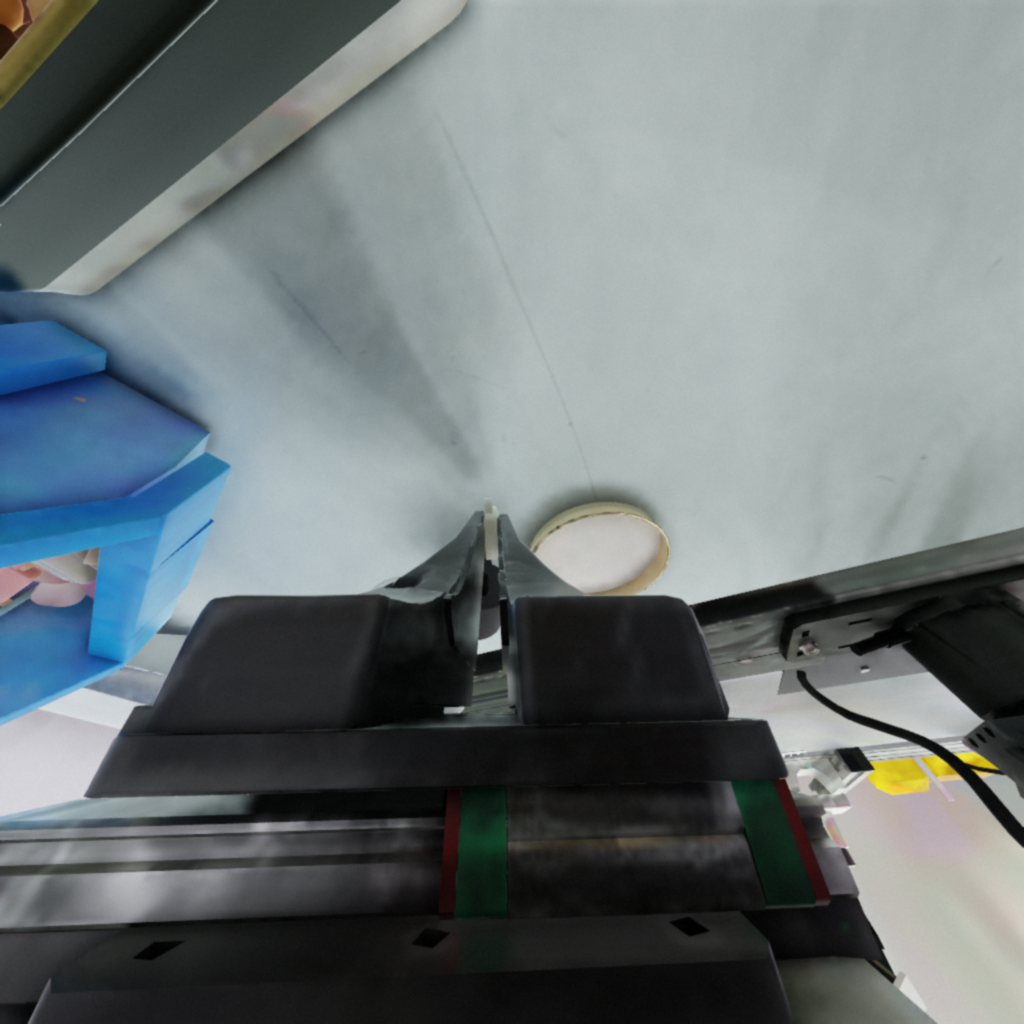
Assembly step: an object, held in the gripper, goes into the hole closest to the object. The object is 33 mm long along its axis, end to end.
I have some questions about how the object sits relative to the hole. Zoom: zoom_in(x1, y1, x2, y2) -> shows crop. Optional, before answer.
zoom_in(420, 510, 560, 650)
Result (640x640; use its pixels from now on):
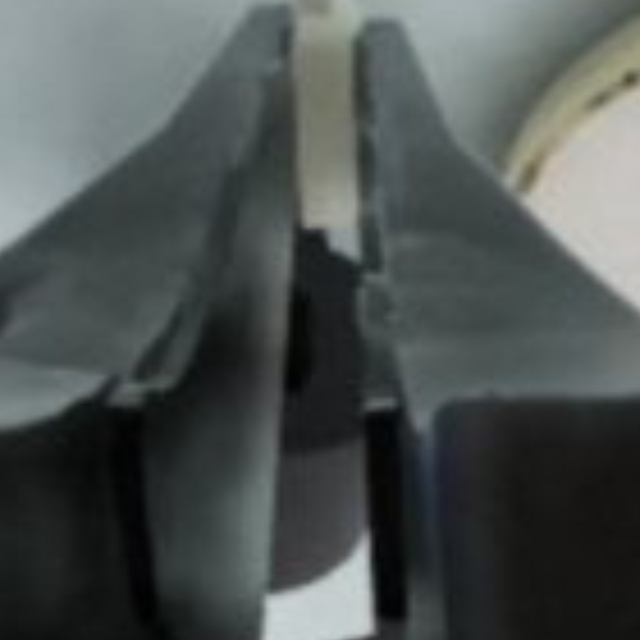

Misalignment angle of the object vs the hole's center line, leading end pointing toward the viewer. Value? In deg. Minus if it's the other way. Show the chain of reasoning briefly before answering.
Leading end at (329, 206)
20 mm back along its center line: (325, 57)
If it were straight, that would be at (353, 76)
The difference has a component of 17.2 px away from the viewer
At about 6.3 px/mm, that's 17.2 / 6.3 = 2.7 mm
Its rear end leans asin(2.7 / 20) = 8° that way, so its leading end points toward the viewer
=> 8

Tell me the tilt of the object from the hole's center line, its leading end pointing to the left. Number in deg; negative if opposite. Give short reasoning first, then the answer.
Leading end at (329, 206)
20 mm back along its center line: (325, 57)
If it were straight, that would be at (353, 76)
The difference has a component of 31.0 px to the left
At about 9.55 px/mm, that's 31.0 / 9.55 = 3.2 mm
Its rear end leans asin(3.2 / 20) = 9° that way, so its leading end points to the right
=> -9

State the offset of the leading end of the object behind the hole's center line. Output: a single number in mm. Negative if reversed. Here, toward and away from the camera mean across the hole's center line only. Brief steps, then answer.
Leading end at (329, 206), hole at (283, 338)
Gap along the axis ≈ 22.0 mm
Pushed straight in, it lands at (307, 327)
Its miss has a component of 14.5 px away from the viewer
Scale that way ≈ 6.66 px/mm
Offset = 14.5 / 6.66 = 2.2 mm
=> 2.2

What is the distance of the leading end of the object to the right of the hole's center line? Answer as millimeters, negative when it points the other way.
2.6

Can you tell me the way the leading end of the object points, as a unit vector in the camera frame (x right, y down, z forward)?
[-0.01, 0.86, 0.51]
